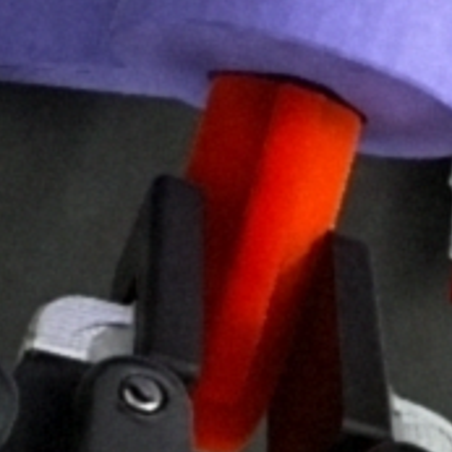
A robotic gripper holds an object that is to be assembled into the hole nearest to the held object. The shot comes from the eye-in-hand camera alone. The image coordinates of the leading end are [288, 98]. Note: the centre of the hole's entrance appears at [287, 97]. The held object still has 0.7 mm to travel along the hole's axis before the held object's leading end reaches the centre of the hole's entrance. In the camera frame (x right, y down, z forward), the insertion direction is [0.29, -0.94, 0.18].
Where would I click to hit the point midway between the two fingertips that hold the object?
[242, 255]

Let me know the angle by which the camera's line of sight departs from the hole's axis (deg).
76°

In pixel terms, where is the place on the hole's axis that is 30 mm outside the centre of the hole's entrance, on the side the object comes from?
[232, 292]

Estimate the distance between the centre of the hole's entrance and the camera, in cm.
16.6 cm

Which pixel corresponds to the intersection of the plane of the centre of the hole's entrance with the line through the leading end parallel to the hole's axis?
[289, 94]
